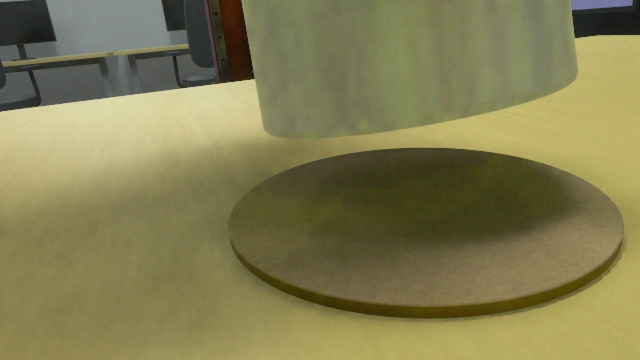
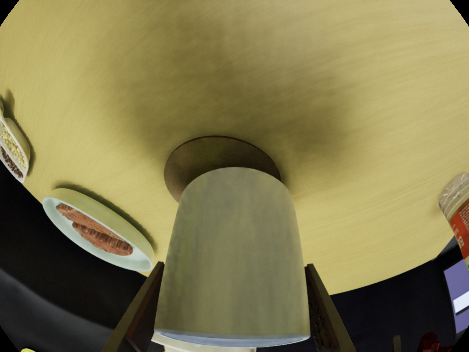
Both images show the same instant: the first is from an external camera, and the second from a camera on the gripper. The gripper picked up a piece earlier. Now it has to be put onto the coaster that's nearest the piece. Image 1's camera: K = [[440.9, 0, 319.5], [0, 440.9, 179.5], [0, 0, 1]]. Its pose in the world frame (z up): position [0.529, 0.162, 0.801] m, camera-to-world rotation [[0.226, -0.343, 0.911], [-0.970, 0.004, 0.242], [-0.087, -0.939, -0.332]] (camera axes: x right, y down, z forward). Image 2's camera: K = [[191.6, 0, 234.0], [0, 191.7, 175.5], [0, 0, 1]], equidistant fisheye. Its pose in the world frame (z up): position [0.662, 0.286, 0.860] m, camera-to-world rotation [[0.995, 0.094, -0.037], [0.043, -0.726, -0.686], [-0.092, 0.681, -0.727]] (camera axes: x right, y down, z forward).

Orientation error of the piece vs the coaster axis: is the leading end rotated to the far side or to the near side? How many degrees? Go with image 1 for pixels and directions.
3.4 deg to the near side
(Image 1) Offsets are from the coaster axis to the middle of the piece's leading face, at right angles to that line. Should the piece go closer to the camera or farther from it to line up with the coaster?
Closer
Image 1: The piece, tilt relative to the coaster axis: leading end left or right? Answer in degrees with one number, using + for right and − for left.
+6.9
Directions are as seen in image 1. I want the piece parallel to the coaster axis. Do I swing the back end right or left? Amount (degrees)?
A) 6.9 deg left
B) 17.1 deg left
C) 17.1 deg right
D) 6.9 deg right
D
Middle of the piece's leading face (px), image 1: [408, 103]
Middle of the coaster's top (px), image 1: [408, 196]
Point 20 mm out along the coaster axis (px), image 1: [406, 126]
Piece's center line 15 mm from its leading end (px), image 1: [401, 51]
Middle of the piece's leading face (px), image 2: [236, 213]
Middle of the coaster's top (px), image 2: [220, 189]
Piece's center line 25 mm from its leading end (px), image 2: [235, 241]
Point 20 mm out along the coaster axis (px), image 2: [217, 208]
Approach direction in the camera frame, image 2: [0.09, -0.68, 0.73]
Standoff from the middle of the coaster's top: 23 mm
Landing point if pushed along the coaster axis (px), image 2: [238, 191]
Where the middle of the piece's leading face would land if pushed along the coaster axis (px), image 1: [410, 178]
